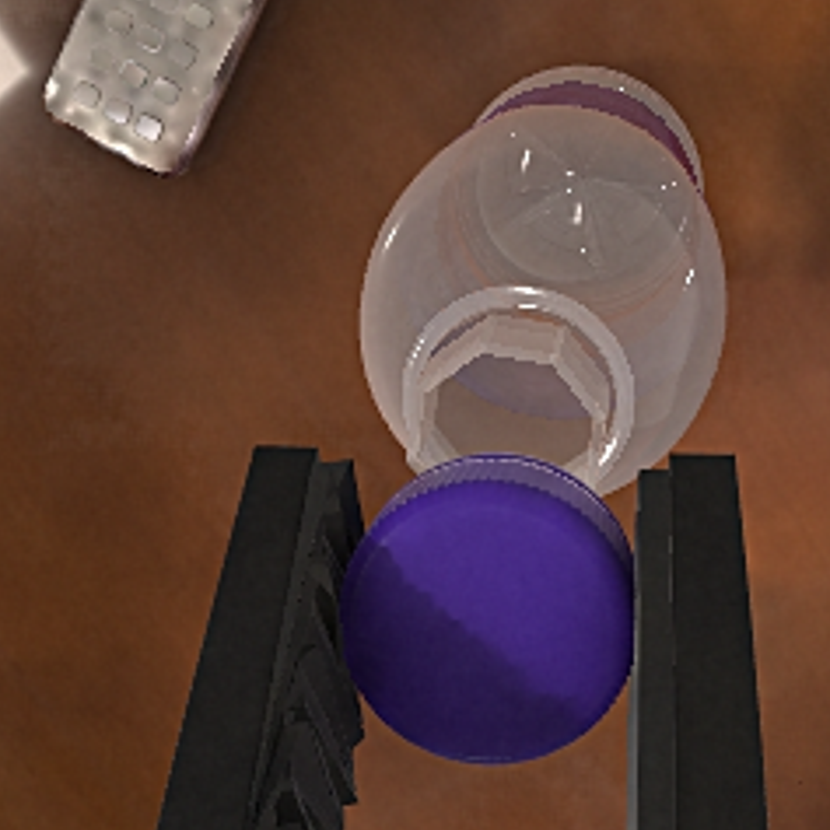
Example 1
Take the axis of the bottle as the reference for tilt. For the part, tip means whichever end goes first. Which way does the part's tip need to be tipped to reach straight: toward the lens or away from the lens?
Toward the lens, by 10°.
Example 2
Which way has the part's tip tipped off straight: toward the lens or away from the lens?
Away from the lens, by 10°.
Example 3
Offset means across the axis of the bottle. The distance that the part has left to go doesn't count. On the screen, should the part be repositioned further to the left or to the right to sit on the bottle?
It should be repositioned further to the left.
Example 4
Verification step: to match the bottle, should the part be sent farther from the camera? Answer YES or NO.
NO
